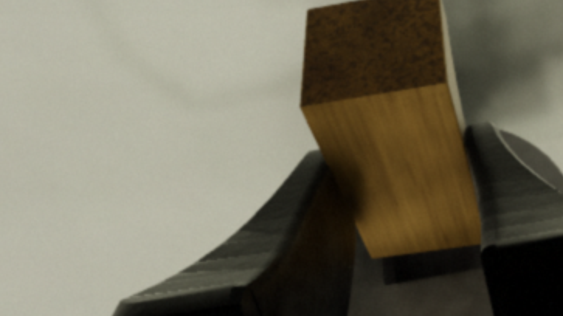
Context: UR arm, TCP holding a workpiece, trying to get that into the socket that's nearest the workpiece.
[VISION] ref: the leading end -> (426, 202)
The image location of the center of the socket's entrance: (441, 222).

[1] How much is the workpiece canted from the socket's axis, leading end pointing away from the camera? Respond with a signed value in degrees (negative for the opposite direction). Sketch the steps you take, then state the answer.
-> If it were straight, the workpiece would be seen about 38° from end-on
It's seen about 35° from end-on
Its back end leans 38 - 35 = 3° nearer to the camera, so its leading end points further from the camera
Answer: 3
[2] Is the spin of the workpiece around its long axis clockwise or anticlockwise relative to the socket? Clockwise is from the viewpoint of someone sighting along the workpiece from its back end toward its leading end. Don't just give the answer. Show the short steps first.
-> Across its leading end, its midline runs from (370, 210) to (484, 194)
Matched to the socket, that would run from (370, 213) to (483, 191)
So it's rolled about 4° clockwise
Answer: Clockwise
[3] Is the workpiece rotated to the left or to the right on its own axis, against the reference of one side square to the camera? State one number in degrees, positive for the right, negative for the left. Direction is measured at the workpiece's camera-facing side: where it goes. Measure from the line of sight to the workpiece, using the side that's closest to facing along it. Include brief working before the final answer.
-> Across its leading end, its midline runs from (370, 210) to (484, 194)
Square to the camera, that would run from (371, 221) to (481, 183)
So it's rolled about 13° to the left
Answer: -13
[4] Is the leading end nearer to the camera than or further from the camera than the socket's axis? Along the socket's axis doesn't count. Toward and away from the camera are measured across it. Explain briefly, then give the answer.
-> Leading end at (426, 202), socket at (441, 222)
Gap along the axis ≈ 7.1 mm
Pushed straight in, it lands at (431, 218)
Its miss has a component of 6.0 px further from the camera
Scale that way ≈ 3.21 px/mm
Offset = 6.0 / 3.21 = 1.9 mm
Answer: Further
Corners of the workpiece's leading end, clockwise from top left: (370, 166), (478, 149), (490, 243), (370, 258)
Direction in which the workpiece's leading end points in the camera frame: [0.23, 0.68, 0.70]
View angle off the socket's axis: 37°
